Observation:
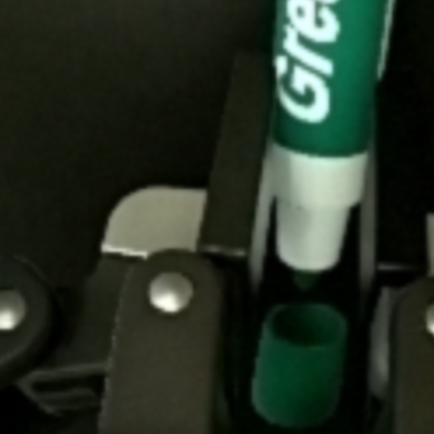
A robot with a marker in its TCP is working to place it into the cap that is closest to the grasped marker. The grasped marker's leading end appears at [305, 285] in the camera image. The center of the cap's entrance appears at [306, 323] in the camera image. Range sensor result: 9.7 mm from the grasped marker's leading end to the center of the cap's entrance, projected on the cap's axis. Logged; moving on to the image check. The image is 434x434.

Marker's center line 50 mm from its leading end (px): [333, 20]
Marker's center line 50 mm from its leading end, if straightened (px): [330, 20]
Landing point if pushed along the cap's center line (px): [302, 324]
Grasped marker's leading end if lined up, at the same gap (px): [309, 284]
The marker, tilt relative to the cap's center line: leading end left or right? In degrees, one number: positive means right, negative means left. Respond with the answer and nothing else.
-0.5
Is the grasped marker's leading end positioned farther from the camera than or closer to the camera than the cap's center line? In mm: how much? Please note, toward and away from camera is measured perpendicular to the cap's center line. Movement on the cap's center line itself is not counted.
Closer, 1 mm
